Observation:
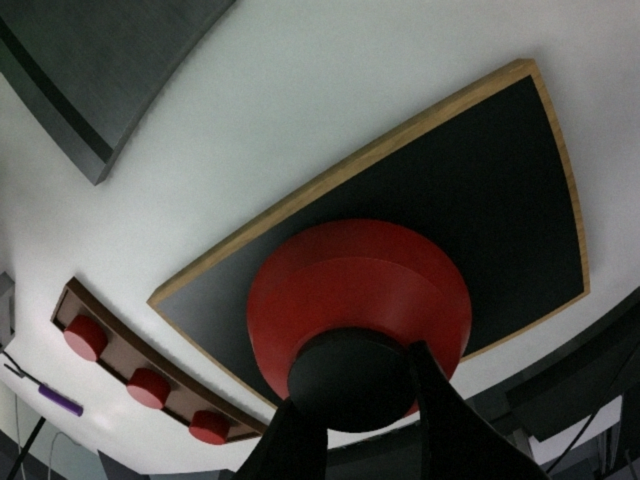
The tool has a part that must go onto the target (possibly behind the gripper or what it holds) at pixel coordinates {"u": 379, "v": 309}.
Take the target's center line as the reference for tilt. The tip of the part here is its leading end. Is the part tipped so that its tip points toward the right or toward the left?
Its tip points toward the right.

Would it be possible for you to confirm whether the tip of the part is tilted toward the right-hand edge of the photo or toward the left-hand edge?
It is tilted toward the right-hand edge.

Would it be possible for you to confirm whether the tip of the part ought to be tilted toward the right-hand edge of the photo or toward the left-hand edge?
It ought to be tilted toward the left-hand edge.

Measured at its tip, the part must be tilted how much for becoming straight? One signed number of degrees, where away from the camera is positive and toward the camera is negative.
-14°

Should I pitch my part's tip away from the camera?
No.

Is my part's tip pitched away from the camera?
Yes.

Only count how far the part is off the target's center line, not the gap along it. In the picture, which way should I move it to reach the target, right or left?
right

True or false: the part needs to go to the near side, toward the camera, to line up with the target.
False

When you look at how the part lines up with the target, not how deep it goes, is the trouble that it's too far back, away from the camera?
No

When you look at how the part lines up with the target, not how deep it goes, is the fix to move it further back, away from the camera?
Yes
